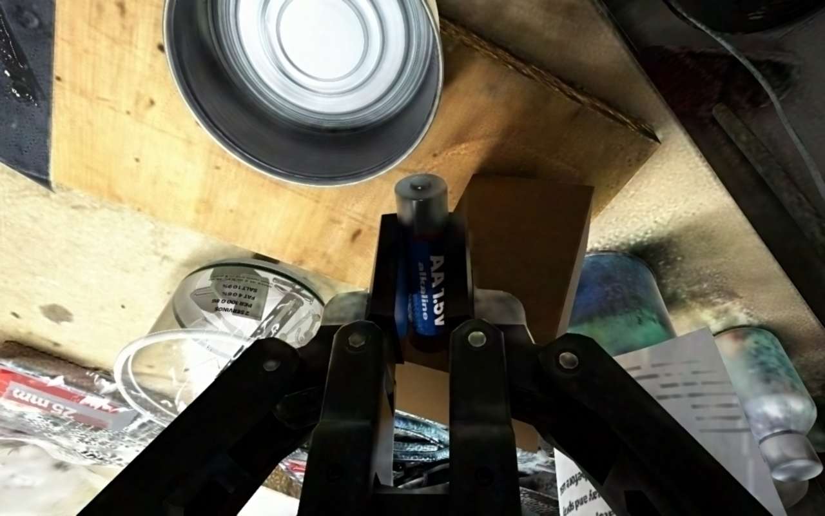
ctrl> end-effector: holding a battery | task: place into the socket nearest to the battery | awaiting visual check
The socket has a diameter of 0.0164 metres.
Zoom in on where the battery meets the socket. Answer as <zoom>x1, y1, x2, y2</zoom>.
<zoom>320, 190, 550, 420</zoom>
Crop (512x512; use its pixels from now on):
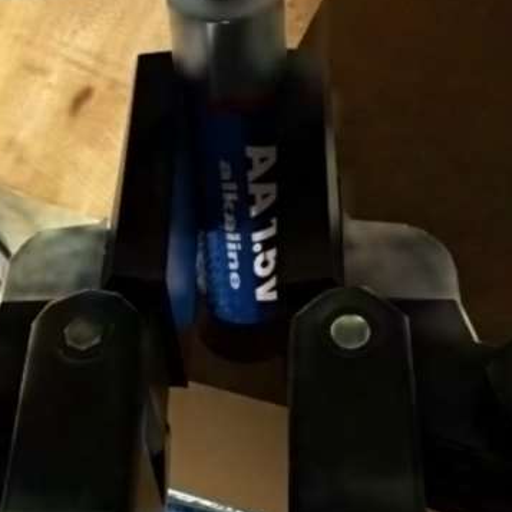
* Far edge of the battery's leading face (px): [240, 258]
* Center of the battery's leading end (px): [247, 290]
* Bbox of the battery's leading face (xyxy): [199, 257, 296, 326]
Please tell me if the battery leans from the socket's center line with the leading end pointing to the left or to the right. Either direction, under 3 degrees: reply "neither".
Left
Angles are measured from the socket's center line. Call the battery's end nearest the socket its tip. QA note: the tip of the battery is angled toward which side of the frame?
Left
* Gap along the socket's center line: 3.5 mm
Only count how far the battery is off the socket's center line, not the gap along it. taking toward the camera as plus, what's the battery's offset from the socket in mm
-1.8 mm
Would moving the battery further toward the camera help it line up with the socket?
Yes
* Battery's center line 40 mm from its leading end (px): [229, 53]
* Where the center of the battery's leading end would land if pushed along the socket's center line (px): [250, 305]
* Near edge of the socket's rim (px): [260, 361]
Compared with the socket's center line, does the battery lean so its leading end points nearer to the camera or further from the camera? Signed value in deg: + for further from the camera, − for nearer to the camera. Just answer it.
-7
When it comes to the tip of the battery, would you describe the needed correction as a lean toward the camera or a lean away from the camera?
Away
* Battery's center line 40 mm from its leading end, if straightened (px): [206, 80]
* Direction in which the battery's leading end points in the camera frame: [0.08, 0.80, 0.60]
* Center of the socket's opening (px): [251, 315]
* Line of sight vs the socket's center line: 38 degrees
